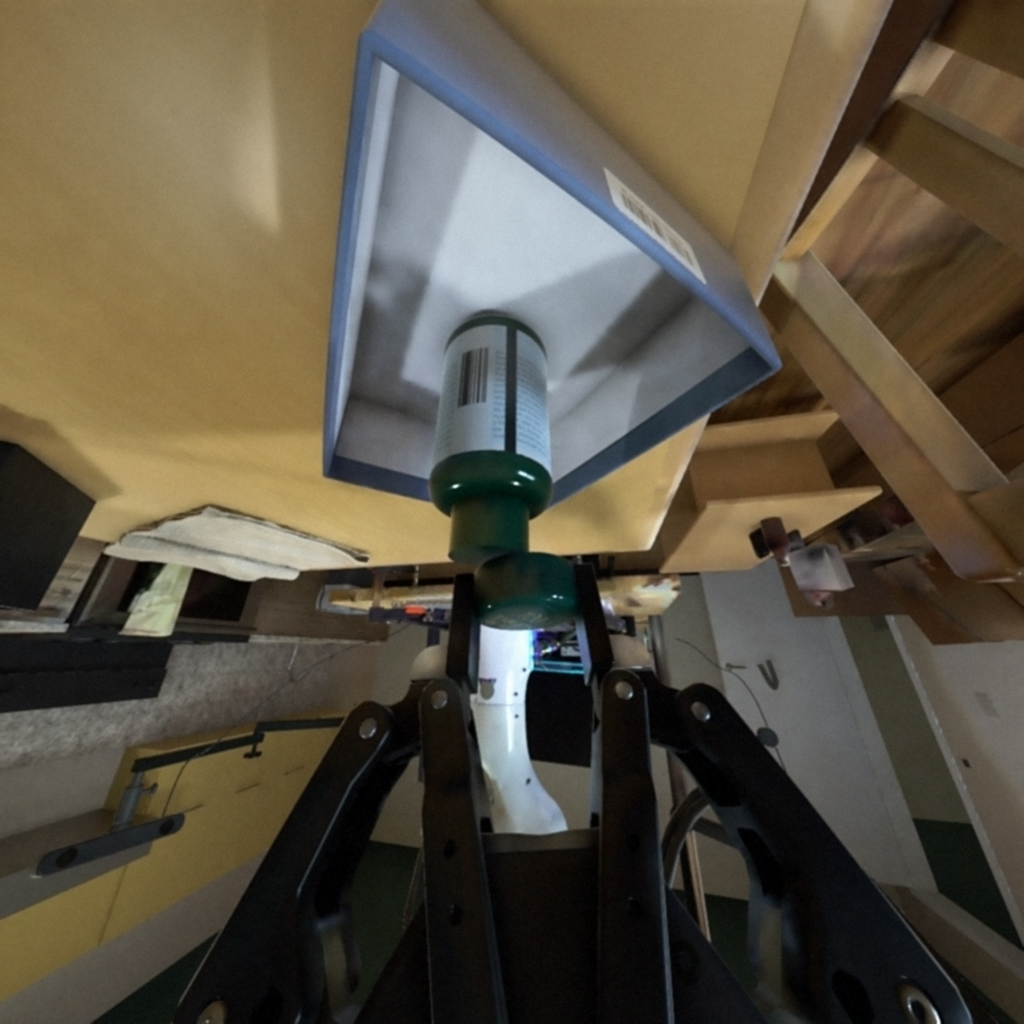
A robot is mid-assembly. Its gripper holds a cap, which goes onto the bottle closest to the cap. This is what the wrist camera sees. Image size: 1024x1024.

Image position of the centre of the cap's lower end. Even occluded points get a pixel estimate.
(523, 573)
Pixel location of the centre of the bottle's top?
(488, 557)
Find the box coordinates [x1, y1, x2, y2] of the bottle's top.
[447, 545, 529, 567]
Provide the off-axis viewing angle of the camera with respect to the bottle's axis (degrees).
75 degrees
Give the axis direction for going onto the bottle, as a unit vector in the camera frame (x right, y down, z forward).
[0.01, -0.92, 0.39]
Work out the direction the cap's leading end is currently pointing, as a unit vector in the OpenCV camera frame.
[-0.05, -0.83, 0.55]
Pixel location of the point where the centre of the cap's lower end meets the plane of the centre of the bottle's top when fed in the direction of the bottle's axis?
(523, 563)
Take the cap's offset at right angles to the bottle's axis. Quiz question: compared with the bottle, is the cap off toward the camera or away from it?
Away from it
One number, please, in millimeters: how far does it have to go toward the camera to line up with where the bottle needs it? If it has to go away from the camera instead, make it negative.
+8 mm
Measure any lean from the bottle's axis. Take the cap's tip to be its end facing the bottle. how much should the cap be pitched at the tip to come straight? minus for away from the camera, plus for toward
+10°
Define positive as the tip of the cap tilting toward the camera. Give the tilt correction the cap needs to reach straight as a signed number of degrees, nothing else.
10
